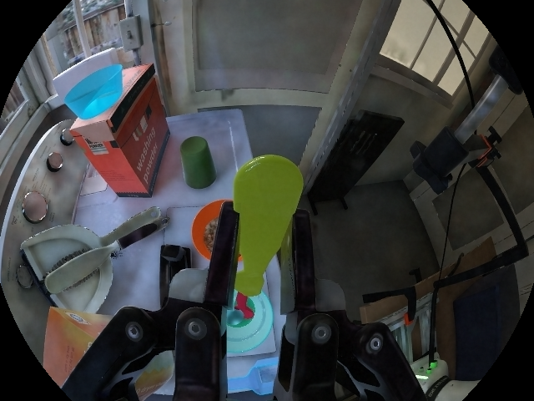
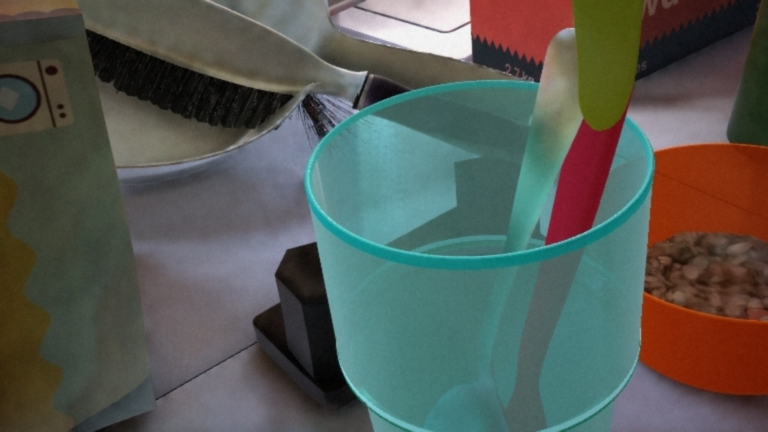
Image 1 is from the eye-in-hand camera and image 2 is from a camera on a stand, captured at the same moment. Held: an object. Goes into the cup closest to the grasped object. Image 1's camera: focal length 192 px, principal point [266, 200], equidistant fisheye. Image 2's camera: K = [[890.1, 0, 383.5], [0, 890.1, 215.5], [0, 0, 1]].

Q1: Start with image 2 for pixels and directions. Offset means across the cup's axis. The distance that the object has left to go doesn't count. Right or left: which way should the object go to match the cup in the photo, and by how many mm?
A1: Left, 28.8 mm
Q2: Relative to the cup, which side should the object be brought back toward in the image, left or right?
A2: Left
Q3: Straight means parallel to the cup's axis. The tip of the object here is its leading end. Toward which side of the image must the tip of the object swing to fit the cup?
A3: Right
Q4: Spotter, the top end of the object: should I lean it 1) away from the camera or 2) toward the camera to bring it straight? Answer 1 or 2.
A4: 2
